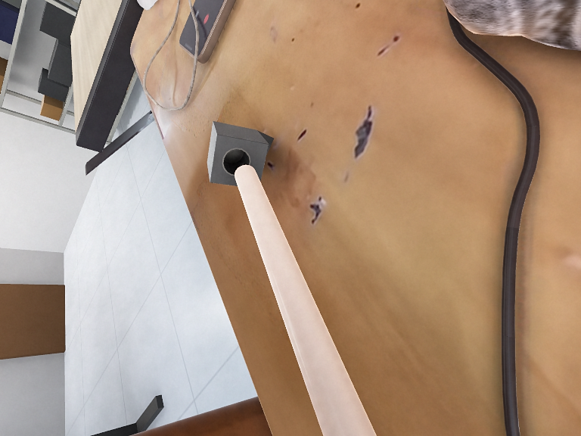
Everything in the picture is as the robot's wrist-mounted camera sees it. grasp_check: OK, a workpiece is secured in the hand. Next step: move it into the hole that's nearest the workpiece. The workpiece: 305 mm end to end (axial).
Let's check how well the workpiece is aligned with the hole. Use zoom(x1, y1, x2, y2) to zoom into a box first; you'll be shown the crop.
zoom(180, 120, 280, 220)
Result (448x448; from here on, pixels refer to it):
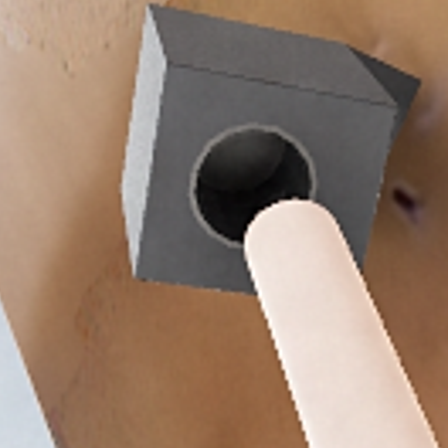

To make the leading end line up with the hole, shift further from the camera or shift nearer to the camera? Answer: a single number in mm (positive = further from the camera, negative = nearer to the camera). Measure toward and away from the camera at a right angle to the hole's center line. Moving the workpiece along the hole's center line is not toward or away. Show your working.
Leading end at [292, 242], hole at [253, 188]
Gap along the axis ≈ 15.6 mm
Pushed straight in, it lands at [273, 199]
Its miss has a component of 17.9 px further from the camera
Scale that way ≈ 8.0 px/mm
Offset = 17.9 / 8.0 = 2.2 mm
Answer: -2.2

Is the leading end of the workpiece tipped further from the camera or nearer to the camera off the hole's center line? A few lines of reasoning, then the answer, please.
If it were straight, the workpiece would be seen about 21° from end-on
It's seen about 30° from end-on
Its back end leans 30 - 21 = 9° further from the camera, so its leading end points nearer to the camera
Answer: nearer
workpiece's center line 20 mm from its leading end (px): [333, 335]
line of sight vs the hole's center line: 18°
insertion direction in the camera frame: [-0.28, -0.46, 0.85]
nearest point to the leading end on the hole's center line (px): [271, 230]
